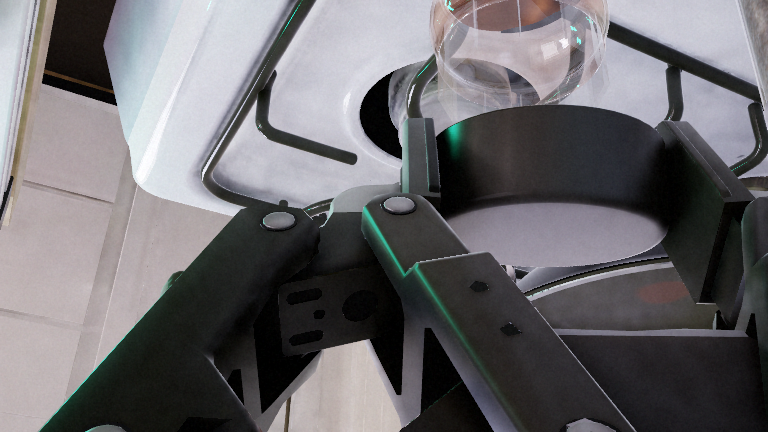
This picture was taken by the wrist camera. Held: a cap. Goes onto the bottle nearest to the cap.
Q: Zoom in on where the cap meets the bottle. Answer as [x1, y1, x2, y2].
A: [320, 0, 710, 390]
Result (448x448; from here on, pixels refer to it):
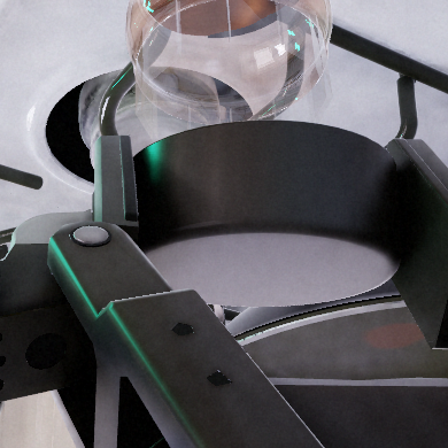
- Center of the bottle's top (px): (232, 105)
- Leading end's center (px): (256, 178)
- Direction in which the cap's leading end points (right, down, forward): [0.05, -0.95, 0.31]
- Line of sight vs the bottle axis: 52°
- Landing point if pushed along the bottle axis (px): (244, 42)
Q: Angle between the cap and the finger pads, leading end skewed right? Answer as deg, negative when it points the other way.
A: 2
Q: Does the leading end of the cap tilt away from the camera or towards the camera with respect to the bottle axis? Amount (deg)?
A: Towards, 11°
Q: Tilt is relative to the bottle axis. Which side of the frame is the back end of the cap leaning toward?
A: Left
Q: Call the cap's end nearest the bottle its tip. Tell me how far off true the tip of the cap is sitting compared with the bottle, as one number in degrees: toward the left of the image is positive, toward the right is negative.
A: -4°
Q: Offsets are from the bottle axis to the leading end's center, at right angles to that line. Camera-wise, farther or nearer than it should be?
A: Nearer
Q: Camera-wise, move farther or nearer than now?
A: Farther
